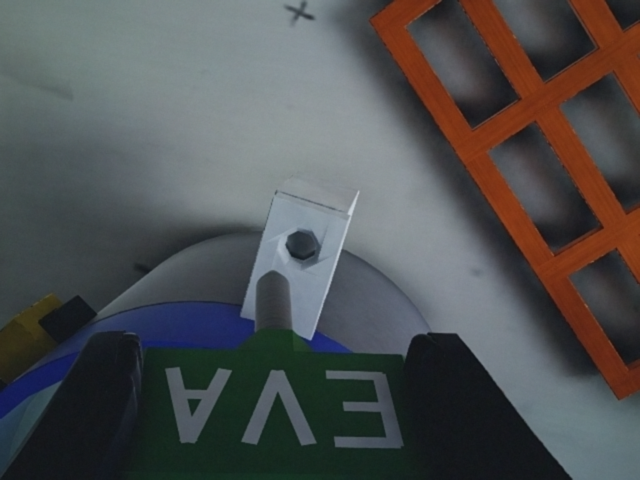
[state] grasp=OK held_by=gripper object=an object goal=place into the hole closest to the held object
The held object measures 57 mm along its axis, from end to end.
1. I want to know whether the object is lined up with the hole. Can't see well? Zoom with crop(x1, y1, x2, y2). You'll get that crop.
crop(180, 130, 420, 370)
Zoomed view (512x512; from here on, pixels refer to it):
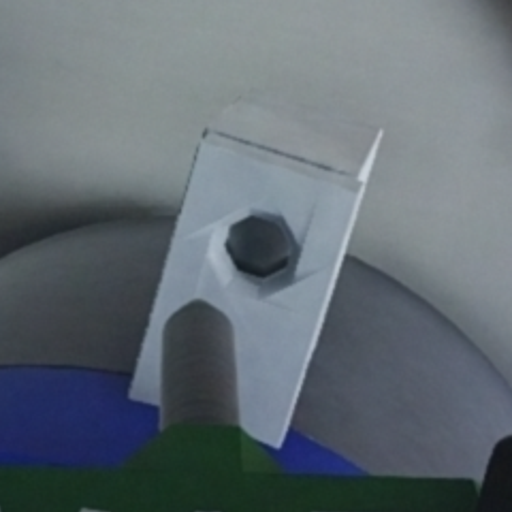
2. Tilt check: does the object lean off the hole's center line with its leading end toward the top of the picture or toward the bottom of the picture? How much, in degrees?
10° up
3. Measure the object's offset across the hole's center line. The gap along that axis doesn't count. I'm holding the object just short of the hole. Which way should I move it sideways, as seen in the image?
Left.
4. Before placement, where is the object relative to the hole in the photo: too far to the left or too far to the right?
It's too far to the right.
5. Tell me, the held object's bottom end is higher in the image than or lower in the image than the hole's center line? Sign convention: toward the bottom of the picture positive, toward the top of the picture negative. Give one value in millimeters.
-4.6
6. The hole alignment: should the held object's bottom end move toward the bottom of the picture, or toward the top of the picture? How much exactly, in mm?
4.6 mm down
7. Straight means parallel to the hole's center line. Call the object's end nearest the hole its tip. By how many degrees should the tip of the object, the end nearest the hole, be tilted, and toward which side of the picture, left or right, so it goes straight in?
12° to the right
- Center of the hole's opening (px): [252, 253]
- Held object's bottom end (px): [198, 308]
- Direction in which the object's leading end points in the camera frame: [-0.07, -0.42, 0.91]
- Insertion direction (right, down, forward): [0.14, -0.24, 0.96]
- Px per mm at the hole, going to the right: 9.2
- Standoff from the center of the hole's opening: 35.2 mm
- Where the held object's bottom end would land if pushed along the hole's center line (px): [265, 212]
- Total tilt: 16°
